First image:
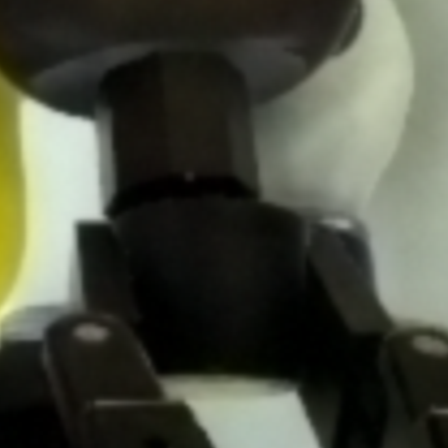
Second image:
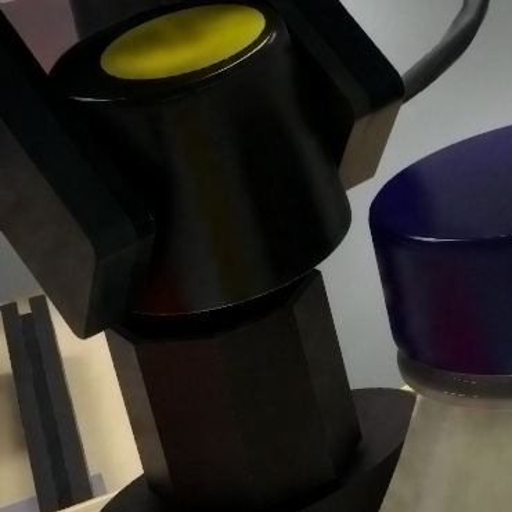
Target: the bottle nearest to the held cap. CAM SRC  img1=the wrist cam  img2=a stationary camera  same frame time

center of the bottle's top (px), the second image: (211, 297)
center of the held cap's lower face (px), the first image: (207, 227)
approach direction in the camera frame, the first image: [-0.04, -0.93, 0.37]

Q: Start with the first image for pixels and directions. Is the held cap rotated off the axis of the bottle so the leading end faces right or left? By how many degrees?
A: right, 5°

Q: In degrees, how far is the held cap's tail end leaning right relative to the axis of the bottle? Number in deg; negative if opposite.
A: -5
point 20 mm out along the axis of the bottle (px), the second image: (169, 139)

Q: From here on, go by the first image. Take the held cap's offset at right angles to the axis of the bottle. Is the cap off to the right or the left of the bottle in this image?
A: The right
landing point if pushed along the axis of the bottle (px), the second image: (231, 282)
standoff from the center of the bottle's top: 5 mm
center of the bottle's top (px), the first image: (180, 205)

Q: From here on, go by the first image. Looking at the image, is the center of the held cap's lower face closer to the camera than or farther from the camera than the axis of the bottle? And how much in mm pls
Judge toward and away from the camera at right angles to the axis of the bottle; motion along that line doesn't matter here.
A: closer, 1 mm
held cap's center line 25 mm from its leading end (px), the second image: (165, 56)

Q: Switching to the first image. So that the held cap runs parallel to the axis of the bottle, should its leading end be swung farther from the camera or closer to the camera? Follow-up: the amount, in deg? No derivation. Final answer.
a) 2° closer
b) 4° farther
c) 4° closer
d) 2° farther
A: b

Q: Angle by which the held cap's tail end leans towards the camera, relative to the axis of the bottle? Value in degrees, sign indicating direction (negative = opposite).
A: -4
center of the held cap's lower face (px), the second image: (221, 246)
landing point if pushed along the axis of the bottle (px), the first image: (204, 201)
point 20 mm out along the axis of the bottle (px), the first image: (191, 321)
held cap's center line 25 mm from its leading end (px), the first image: (209, 380)

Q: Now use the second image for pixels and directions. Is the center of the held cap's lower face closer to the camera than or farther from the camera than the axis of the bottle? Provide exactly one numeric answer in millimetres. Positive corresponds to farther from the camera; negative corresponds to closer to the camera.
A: 3

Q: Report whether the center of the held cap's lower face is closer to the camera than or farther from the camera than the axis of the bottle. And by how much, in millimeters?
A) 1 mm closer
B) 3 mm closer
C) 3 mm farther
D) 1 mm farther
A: C

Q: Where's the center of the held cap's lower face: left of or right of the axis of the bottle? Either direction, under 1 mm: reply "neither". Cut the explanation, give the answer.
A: right
